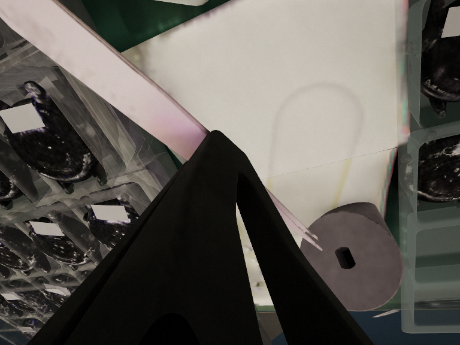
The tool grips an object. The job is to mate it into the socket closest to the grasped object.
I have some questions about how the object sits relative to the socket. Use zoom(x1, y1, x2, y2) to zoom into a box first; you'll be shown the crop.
zoom(270, 190, 380, 300)
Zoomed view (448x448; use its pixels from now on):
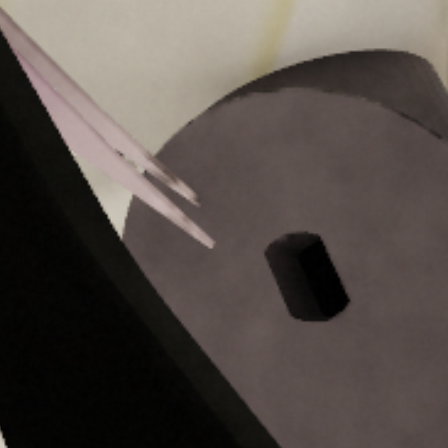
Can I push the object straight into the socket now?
No. Tilt the object's rear end 9° right and 19° toward the bottom of the picture, pivoting on its leading end. Shift the object 6.1 mm right and 5.4 mm toward the bottom of the picture. Then guide it straight in.
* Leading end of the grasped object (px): [204, 222]
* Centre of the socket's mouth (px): [305, 276]
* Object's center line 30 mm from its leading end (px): [48, 98]
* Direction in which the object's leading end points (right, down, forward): [0.68, 0.54, 0.50]
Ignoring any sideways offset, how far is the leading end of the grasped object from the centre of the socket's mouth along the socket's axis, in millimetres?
Unclear from nearly end-on: about 13 to 27 mm. A side view would help.
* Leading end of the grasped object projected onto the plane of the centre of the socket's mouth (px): [243, 230]
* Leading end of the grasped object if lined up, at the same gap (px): [271, 273]
